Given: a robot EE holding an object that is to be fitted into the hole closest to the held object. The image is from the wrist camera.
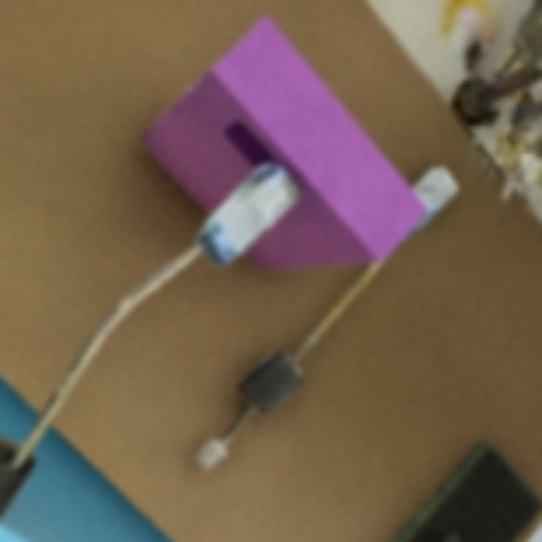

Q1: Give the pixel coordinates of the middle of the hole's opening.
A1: (251, 149)
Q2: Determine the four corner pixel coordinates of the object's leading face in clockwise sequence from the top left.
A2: (260, 162), (277, 161), (303, 194), (285, 194)
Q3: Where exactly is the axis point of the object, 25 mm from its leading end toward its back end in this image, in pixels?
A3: (220, 245)
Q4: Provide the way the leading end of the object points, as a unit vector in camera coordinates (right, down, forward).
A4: [0.66, -0.74, 0.16]
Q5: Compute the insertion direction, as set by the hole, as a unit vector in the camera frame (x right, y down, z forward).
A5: [0.66, -0.73, 0.15]
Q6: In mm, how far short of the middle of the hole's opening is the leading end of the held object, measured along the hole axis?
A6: 2 mm
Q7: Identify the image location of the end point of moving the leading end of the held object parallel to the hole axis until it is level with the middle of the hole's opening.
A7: (286, 173)
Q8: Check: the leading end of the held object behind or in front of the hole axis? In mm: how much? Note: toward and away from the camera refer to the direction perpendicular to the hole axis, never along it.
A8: Can't tell exactly from this view: probably between 8 mm in front and 3 mm behind. I'd look again from closer, or from another side.
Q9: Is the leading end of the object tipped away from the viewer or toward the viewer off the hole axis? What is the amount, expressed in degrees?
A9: 1° away
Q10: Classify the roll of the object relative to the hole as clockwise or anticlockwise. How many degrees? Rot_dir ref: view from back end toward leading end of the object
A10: Hard to tell from this view: somewhere between 39° clockwise and 2° clockwise. A closer look or another angle would help.
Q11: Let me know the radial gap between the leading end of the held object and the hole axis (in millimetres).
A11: 12
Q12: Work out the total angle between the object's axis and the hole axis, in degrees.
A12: 1
